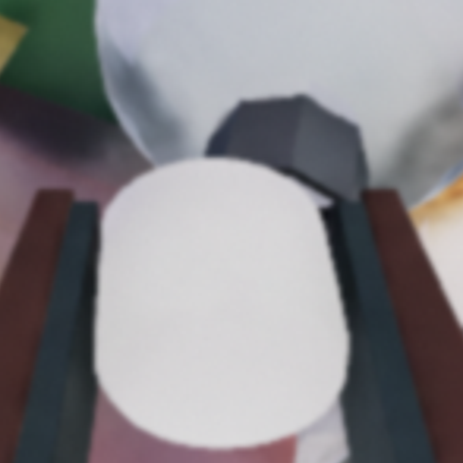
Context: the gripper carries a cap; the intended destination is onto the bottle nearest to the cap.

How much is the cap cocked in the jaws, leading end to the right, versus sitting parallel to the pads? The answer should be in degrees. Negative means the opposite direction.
-1
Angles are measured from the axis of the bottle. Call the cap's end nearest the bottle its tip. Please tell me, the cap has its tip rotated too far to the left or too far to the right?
Too far to the left.
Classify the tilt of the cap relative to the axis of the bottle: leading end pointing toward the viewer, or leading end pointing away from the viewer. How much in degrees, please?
Away, 2 deg
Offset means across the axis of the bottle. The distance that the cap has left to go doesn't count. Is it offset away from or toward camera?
Toward
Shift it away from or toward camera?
Away
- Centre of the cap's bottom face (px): [211, 243]
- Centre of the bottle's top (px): [273, 233]
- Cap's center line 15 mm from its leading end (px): [214, 346]
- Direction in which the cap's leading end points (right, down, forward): [-0.01, -0.56, 0.83]
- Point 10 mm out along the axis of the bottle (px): [262, 293]
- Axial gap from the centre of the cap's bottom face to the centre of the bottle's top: 5.7 mm
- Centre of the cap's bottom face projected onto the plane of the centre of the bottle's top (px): [220, 210]
